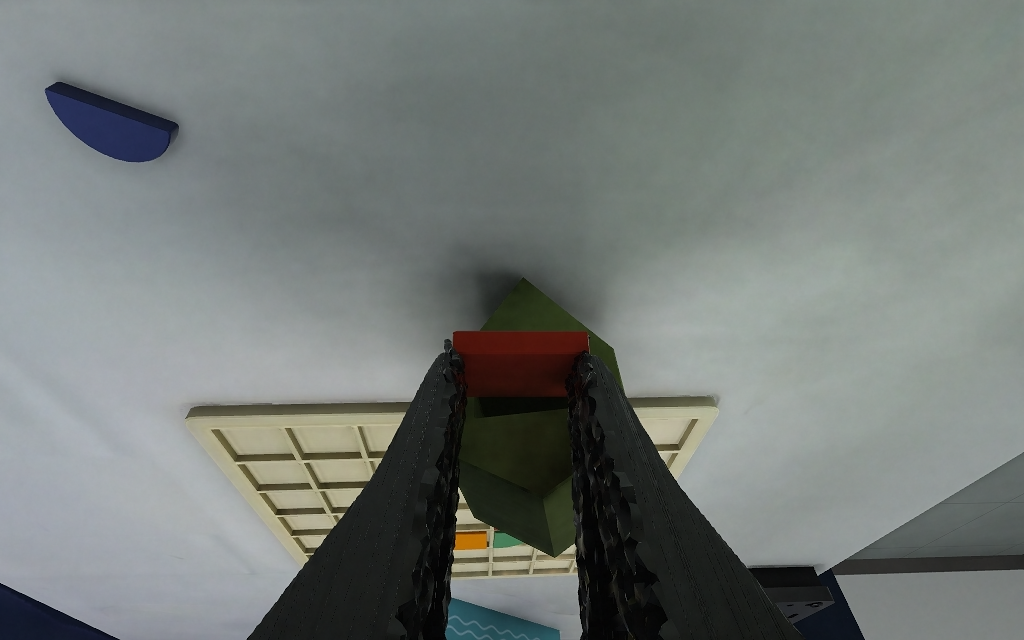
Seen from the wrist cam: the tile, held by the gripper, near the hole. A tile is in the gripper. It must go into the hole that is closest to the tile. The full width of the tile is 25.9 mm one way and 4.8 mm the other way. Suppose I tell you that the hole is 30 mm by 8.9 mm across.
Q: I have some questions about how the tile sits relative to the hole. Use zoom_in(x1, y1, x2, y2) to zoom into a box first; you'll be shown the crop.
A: zoom_in(390, 210, 670, 490)
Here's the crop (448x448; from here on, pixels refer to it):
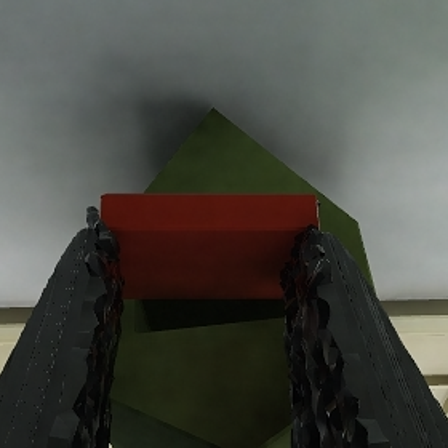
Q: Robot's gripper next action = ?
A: Swing the tile's tail end 7° to the left and 18° away from the viewer, pivoting on its leading end. Twist it 2° anticlockwise, as seen from its tail end. Shift the tile 3.9 mm to the right. Then push it straight in.
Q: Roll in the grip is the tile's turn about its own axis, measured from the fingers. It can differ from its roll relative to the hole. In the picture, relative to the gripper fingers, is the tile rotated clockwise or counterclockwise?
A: It's rotated counterclockwise.
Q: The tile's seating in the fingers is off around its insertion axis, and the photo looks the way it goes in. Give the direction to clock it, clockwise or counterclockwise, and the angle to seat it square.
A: clockwise, 2°
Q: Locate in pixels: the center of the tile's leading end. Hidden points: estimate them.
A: (200, 283)
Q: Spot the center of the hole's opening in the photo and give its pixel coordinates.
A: (229, 299)
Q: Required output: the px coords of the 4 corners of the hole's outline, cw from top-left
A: (135, 286), (321, 265), (331, 312), (134, 334)
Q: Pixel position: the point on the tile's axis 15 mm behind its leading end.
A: (205, 245)
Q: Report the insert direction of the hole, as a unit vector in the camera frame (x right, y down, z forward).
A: [0.13, 0.69, 0.71]
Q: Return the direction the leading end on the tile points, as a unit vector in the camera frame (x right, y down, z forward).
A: [-0.04, 0.46, 0.89]
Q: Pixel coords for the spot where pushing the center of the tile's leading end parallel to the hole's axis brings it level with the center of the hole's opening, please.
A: (205, 309)
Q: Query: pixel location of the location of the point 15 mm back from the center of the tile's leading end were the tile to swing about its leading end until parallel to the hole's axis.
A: (185, 217)
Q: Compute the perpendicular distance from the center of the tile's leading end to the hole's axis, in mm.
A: 4.1
